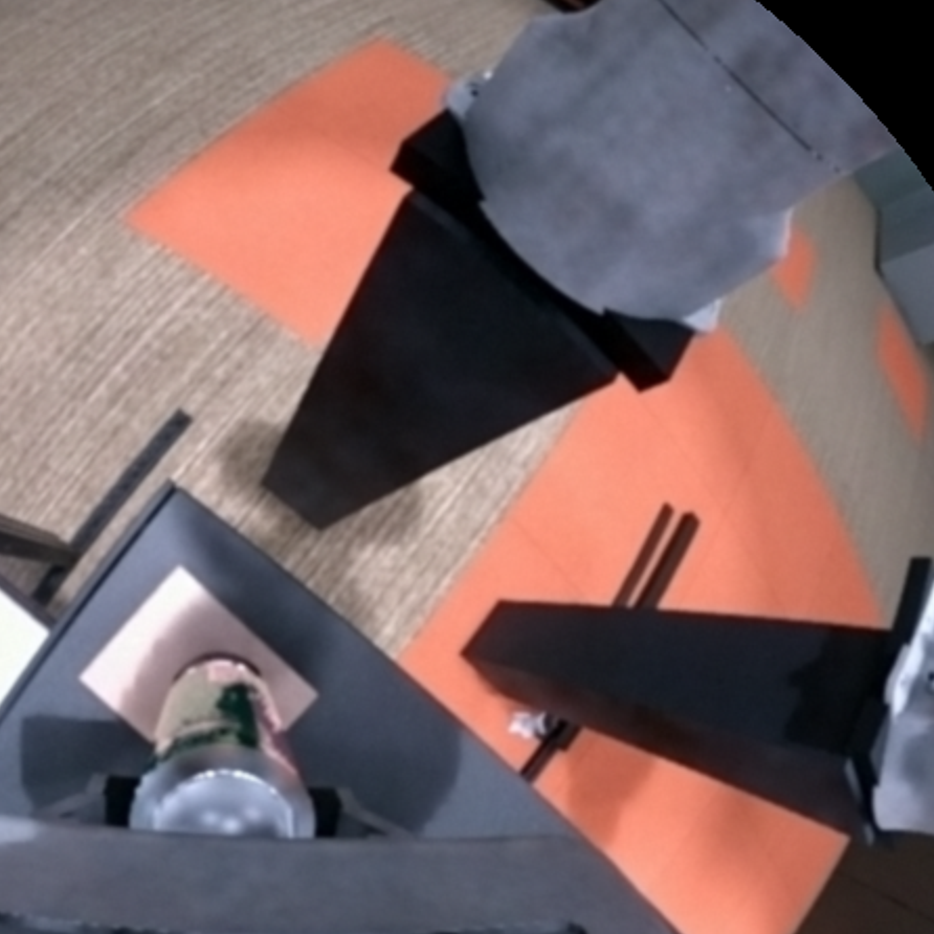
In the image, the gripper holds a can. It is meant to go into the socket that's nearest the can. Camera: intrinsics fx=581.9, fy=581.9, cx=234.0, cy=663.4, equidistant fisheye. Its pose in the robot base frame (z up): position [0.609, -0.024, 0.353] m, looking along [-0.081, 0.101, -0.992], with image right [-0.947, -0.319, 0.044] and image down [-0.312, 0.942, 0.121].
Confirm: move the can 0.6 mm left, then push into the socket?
No. That move goes the wrong way. Tilt the can's tail end 3.5 degrees up in the image, pivoting on its leading end. Shift the can 0.6 mm right. Then push it straight in.
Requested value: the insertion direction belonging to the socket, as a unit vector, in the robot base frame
[0.00, 0.00, -1.00]
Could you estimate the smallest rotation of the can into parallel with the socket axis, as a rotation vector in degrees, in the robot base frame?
[4, 1, 0]
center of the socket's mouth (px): [219, 702]
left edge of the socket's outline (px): [168, 702]
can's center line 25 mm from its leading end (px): [219, 727]
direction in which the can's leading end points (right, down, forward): [-0.03, -0.18, 0.98]
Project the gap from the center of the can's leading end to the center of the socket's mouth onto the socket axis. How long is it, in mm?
Can't tell exactly when looking along the axis: probably 16 to 48 mm. A side view would settle it.
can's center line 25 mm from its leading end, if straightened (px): [219, 723]
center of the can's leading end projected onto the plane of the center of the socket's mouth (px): [218, 702]
